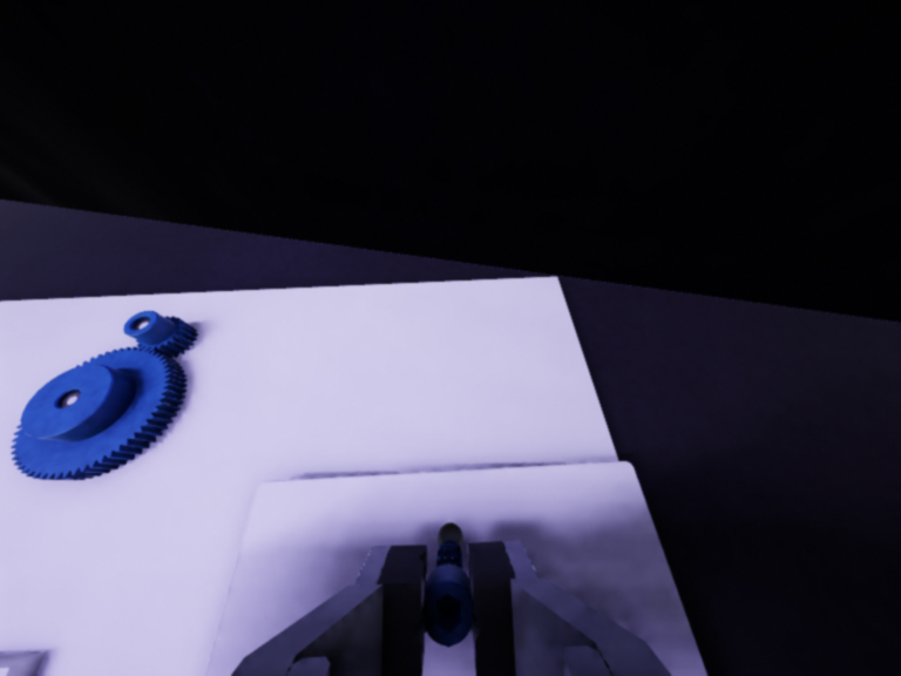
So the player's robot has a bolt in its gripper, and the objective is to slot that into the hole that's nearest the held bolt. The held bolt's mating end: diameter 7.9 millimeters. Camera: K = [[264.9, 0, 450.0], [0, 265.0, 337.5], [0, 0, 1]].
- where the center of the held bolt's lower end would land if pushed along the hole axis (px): (449, 549)
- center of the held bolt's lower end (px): (449, 553)
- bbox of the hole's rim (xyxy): [438, 522, 462, 553]
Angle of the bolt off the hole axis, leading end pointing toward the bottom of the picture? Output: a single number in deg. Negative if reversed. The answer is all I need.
-14
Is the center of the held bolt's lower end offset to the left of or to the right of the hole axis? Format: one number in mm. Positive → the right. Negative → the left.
0
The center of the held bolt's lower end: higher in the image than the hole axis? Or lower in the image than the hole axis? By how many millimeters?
lower, 3 mm
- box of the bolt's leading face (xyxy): [437, 539, 461, 567]
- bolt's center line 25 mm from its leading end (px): (448, 604)
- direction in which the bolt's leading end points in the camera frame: [0.01, 0.28, 0.96]
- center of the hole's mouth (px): (450, 538)
